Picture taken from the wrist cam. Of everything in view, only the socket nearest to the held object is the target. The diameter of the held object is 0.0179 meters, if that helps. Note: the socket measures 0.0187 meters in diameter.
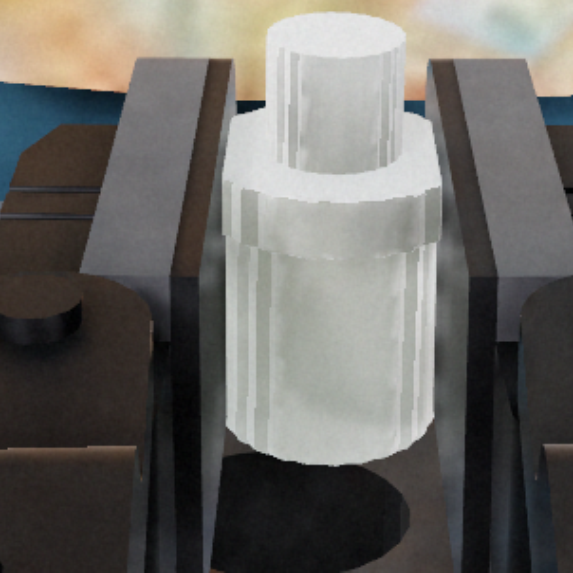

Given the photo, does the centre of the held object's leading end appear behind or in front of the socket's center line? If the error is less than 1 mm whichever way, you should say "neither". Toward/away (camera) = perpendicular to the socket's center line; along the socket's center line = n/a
In front

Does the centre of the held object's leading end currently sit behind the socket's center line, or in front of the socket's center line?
In front

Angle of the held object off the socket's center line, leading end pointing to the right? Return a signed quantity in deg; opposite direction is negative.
0

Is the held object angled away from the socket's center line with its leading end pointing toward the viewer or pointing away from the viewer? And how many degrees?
Away, 2°

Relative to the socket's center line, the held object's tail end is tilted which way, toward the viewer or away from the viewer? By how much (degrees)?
Toward, 2°
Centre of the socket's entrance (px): (280, 511)
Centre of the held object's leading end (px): (326, 416)
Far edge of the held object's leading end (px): (327, 366)
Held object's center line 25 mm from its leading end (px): (335, 76)
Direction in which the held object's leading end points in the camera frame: [-0.03, 0.95, 0.30]
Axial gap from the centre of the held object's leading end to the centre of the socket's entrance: 10 mm
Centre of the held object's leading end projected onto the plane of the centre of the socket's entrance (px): (322, 548)
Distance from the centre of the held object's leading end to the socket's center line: 6 mm
